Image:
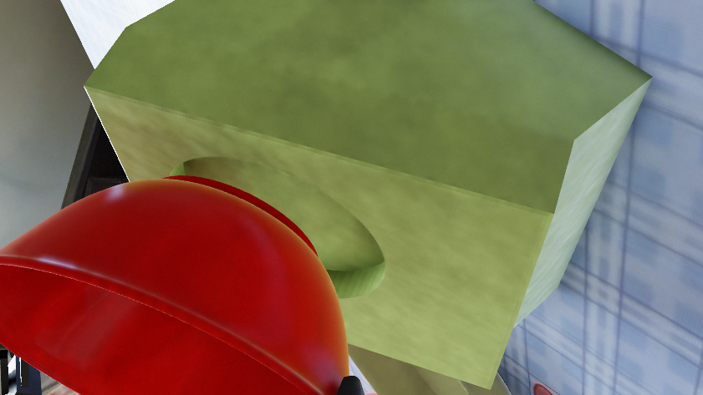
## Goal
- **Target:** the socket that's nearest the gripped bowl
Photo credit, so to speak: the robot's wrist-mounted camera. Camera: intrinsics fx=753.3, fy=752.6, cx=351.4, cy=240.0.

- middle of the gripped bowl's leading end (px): (232, 235)
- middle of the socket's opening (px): (274, 234)
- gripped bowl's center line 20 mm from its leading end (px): (202, 293)
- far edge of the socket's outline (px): (251, 275)
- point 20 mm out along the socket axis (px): (250, 284)
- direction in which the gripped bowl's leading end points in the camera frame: [0.33, -0.81, 0.49]
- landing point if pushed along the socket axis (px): (260, 182)
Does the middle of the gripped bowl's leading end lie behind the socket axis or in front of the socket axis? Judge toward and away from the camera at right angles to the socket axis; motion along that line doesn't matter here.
in front
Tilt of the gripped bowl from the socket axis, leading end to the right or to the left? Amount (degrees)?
0.5° left
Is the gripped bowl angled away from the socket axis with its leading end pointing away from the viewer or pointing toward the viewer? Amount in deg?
0.6° away
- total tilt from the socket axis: 0.8°
